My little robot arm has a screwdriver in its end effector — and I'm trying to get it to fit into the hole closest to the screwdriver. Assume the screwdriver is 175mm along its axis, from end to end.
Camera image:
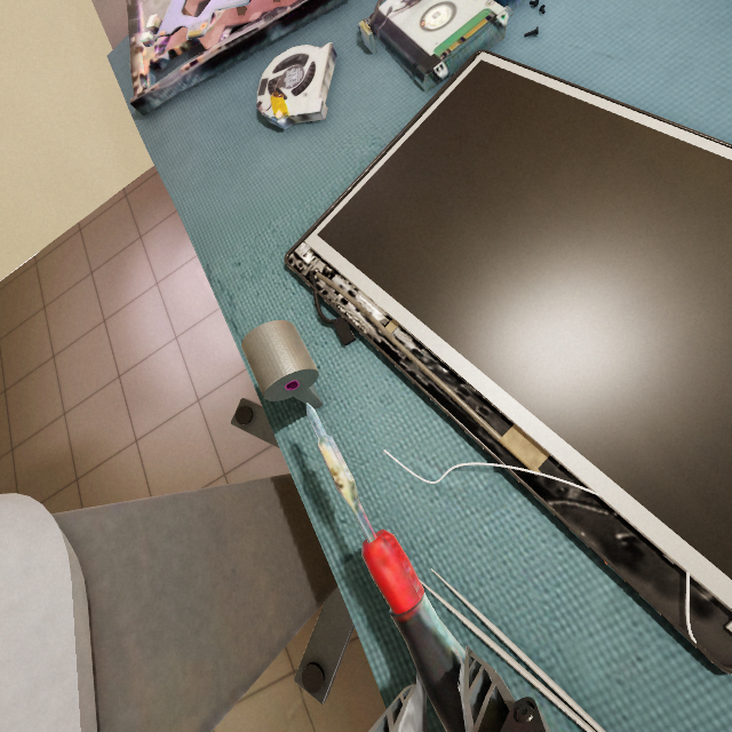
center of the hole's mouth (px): (292,385)
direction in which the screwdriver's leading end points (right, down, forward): [-0.53, -0.82, 0.22]
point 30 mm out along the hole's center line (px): (317,436)
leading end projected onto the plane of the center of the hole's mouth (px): (297,386)
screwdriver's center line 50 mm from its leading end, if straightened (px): (350,493)
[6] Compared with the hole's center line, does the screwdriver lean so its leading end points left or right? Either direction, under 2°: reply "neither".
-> left
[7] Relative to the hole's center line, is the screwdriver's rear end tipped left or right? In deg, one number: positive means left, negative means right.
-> -4
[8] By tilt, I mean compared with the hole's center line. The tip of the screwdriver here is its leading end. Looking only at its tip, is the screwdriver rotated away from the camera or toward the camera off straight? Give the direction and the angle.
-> Toward the camera, 6°
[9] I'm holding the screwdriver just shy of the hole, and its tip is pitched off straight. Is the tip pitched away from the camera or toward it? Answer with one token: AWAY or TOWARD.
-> TOWARD
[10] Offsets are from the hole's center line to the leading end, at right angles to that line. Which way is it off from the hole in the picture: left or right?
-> Right
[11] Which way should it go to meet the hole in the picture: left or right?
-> Left
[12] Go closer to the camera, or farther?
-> Closer.
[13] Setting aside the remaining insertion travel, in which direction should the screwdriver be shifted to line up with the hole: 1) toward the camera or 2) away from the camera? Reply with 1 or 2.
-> 1
